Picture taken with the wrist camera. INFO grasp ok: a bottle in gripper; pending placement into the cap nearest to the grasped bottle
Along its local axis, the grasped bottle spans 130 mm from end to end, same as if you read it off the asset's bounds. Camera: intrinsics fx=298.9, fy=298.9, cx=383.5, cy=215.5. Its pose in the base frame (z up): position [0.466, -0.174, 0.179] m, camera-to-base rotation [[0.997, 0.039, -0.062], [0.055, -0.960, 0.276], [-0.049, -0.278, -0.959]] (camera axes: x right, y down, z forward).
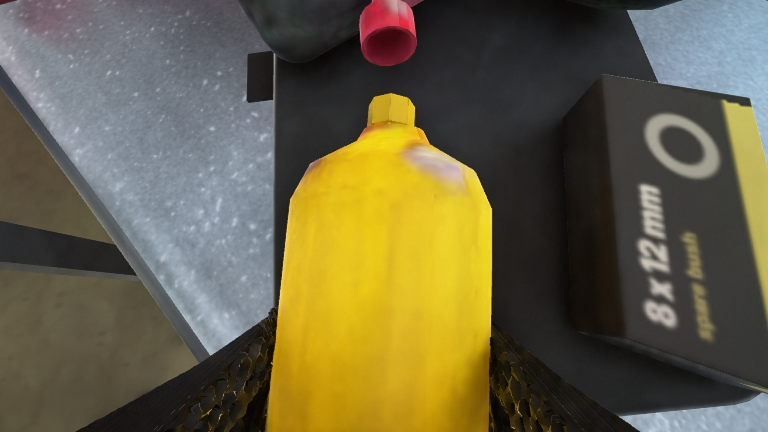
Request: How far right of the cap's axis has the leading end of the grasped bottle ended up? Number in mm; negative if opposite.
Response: -1

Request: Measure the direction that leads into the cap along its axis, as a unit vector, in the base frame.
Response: [-0.11, 0.99, 0.08]

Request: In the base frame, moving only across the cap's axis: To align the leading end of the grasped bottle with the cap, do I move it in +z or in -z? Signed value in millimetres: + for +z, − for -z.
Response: -2

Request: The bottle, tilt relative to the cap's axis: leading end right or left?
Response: Right

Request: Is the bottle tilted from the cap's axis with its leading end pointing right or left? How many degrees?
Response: 7° right

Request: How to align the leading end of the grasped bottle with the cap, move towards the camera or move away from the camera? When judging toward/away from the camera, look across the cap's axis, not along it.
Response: Away

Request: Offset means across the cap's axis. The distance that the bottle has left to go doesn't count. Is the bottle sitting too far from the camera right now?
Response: No

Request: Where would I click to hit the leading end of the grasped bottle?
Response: [391, 106]

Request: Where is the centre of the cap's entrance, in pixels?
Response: [388, 47]

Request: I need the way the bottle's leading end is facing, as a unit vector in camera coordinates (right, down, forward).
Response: [0.07, -0.98, 0.19]
